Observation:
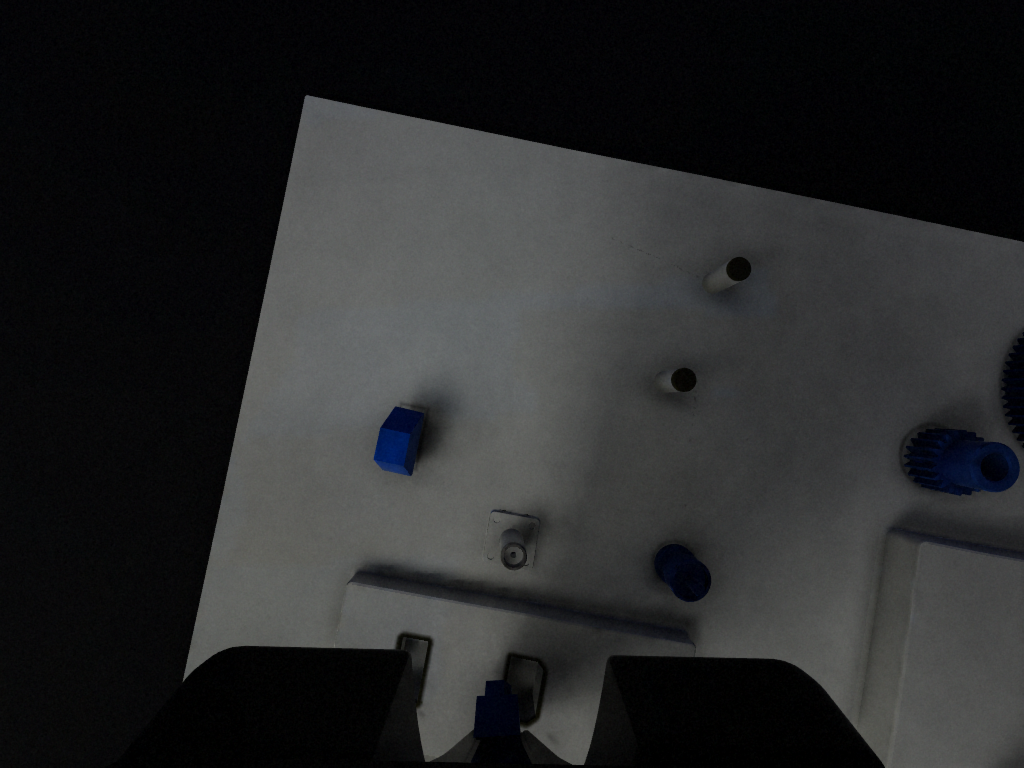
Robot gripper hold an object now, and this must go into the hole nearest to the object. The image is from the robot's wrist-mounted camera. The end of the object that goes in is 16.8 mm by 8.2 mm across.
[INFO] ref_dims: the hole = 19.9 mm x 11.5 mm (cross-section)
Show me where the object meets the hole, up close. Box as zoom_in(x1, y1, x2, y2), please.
zoom_in(410, 610, 560, 760)
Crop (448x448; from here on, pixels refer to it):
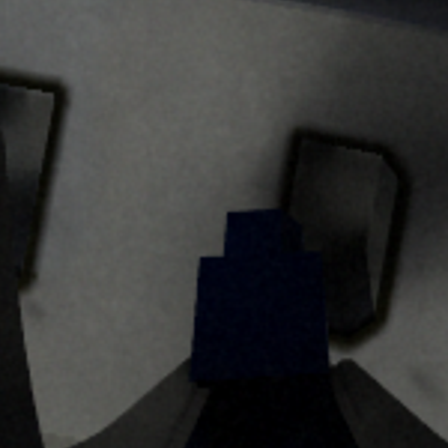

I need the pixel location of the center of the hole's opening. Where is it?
(336, 240)

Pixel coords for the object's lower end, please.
(268, 288)

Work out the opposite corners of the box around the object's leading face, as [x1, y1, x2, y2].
[226, 207, 309, 371]

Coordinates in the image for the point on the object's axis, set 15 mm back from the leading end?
(266, 401)

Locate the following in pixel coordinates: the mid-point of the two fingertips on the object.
(262, 402)

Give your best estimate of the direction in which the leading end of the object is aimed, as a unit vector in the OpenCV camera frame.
[-0.02, 0.02, 1.00]

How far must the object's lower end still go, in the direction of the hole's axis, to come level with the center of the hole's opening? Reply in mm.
5.3 mm

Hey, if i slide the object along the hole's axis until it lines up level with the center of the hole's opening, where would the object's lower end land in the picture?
(268, 255)

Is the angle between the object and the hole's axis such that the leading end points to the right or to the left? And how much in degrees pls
0°

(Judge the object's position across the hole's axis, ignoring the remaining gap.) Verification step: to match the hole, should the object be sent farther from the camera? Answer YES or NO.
NO

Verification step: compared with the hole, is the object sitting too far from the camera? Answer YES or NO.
YES

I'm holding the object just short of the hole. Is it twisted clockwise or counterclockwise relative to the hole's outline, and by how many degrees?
Counterclockwise, 14 degrees.

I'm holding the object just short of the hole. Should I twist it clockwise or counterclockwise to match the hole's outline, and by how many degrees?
Clockwise, 14 degrees.

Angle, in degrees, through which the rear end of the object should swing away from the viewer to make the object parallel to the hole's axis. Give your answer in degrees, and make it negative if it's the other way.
-1
